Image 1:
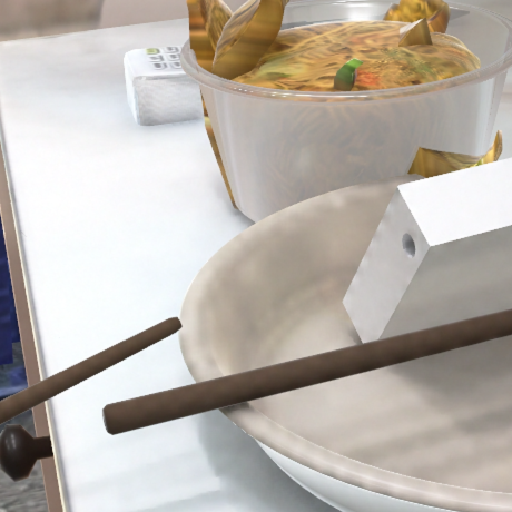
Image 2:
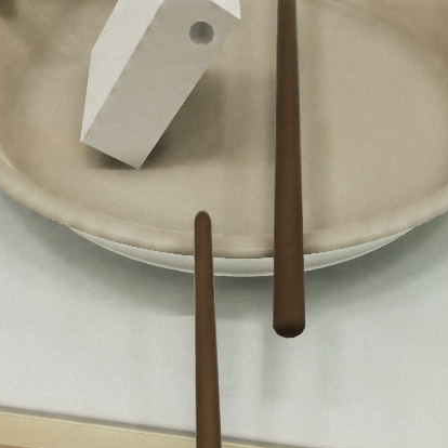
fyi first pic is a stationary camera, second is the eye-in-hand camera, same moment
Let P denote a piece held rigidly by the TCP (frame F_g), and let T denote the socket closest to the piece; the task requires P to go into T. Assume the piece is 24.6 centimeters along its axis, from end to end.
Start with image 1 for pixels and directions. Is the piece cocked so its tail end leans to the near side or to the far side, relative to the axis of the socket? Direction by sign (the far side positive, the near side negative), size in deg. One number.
6

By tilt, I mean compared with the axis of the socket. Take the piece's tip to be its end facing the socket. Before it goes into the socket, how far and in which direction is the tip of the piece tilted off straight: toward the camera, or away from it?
6° toward the camera

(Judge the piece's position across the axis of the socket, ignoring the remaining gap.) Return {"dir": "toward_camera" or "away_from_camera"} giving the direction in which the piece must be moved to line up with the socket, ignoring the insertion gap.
{"dir": "toward_camera"}

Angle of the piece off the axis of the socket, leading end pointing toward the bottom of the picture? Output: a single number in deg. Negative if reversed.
-12

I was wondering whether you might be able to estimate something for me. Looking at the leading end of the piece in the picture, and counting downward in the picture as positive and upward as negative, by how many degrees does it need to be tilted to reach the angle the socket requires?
+12°

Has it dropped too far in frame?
Yes

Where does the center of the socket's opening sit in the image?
[408, 245]

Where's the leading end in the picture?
[179, 321]

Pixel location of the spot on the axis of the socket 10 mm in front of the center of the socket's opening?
[376, 254]

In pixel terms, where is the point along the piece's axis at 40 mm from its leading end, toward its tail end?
[37, 393]

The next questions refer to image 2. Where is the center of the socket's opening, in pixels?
[201, 33]

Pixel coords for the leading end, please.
[202, 214]

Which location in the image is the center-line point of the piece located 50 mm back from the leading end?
[207, 413]

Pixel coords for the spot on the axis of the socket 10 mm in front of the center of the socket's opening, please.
[201, 54]

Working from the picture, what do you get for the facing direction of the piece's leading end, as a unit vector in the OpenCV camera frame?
[-0.06, -0.94, 0.33]

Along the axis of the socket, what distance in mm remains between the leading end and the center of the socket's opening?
67 mm

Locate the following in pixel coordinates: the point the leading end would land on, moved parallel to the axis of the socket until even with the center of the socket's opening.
[201, 49]

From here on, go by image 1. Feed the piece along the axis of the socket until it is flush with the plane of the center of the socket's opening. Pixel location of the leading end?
[408, 260]

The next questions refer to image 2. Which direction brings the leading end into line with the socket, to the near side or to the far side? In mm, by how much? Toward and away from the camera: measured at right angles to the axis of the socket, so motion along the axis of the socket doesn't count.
Near side, 5 mm

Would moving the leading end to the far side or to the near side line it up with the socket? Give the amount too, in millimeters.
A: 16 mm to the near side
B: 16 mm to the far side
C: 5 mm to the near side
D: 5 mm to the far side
C

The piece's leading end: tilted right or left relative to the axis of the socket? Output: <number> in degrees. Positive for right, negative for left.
-1

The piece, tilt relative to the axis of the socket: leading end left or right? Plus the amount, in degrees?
Left, 1°
